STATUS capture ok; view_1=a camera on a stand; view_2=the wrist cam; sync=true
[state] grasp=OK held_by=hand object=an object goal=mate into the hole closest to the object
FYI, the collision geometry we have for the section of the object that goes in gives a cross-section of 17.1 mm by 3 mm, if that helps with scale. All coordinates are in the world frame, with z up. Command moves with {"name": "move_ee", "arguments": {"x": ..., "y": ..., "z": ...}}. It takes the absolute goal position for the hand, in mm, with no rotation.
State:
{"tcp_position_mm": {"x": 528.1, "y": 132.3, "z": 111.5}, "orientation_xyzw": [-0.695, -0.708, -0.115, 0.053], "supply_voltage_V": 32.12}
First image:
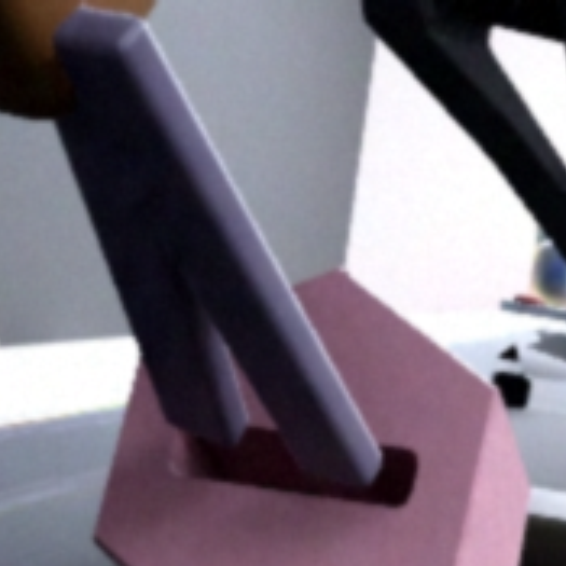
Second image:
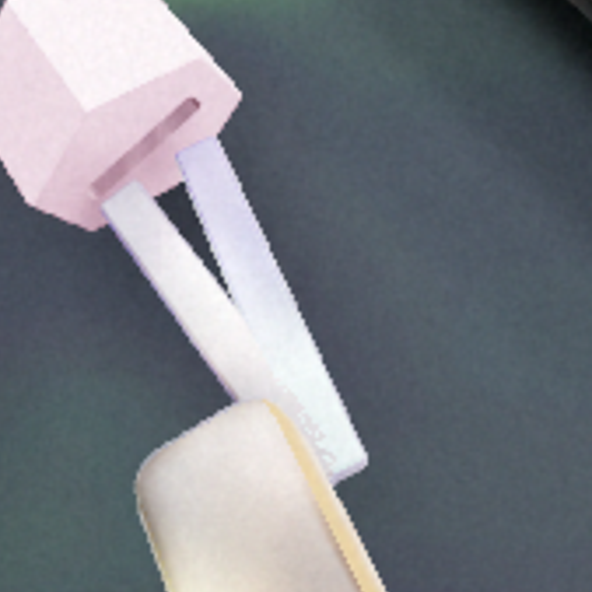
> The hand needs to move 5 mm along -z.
{"name": "move_ee", "arguments": {"x": 528.1, "y": 132.3, "z": 106.5}}
